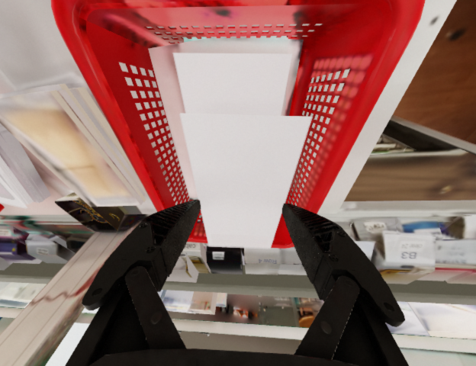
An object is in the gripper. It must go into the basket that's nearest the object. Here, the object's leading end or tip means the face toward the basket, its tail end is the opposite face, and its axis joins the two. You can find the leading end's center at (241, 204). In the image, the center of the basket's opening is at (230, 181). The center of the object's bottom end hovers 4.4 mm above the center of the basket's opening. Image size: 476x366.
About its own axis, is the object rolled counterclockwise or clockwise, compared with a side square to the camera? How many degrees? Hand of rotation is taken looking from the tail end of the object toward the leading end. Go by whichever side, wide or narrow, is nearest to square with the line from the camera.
clockwise, 1°
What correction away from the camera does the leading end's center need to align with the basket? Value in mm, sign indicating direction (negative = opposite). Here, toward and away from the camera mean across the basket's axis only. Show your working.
Leading end at (241, 204), basket at (230, 181)
Gap along the axis ≈ 4.4 mm
Pushed straight in, it lands at (241, 201)
Its miss has a component of 19.1 px farther from the camera
Scale that way ≈ 0.72 px/mm
Offset = 19.1 / 0.72 = 26.5 mm
Answer: -26.5
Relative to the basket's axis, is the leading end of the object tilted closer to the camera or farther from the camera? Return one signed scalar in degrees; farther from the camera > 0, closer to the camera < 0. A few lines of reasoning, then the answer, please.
If it were straight, the object would be seen about 48° from end-on
It's seen about 47° from end-on
Its tail end leans 48 - 47 = 1° closer to the camera, so its leading end points farther from the camera
Answer: 1
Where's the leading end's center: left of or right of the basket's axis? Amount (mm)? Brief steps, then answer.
Leading end at (241, 204), basket at (230, 181)
Gap along the axis ≈ 4.4 mm
Pushed straight in, it lands at (241, 201)
Its miss has a component of 12.4 px right
Scale that way ≈ 0.98 px/mm
Offset = 12.4 / 0.98 = 12.7 mm
Answer: right, 12.7 mm
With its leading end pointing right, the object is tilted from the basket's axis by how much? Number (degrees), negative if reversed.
-1
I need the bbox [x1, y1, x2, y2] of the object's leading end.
[180, 113, 311, 247]
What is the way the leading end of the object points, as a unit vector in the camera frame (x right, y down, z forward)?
[0.03, -0.62, 0.78]
